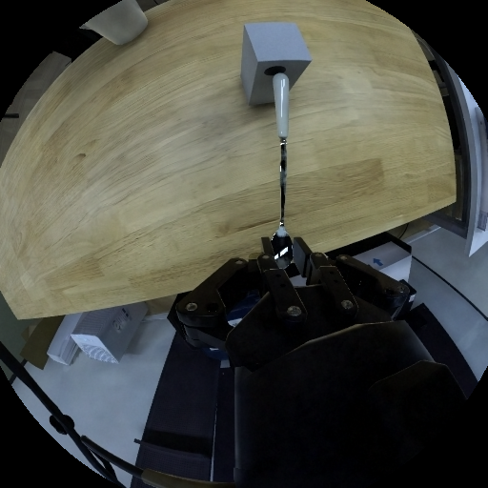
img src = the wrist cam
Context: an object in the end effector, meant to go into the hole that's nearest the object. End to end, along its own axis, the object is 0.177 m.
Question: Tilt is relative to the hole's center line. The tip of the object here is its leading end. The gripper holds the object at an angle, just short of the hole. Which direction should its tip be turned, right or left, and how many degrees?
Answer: Left, 11.4 degrees
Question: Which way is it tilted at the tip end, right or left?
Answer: right
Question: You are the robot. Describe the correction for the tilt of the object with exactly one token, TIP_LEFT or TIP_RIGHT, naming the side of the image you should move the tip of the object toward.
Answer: TIP_LEFT
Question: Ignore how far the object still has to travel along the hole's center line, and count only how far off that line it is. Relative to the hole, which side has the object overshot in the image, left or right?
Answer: Right
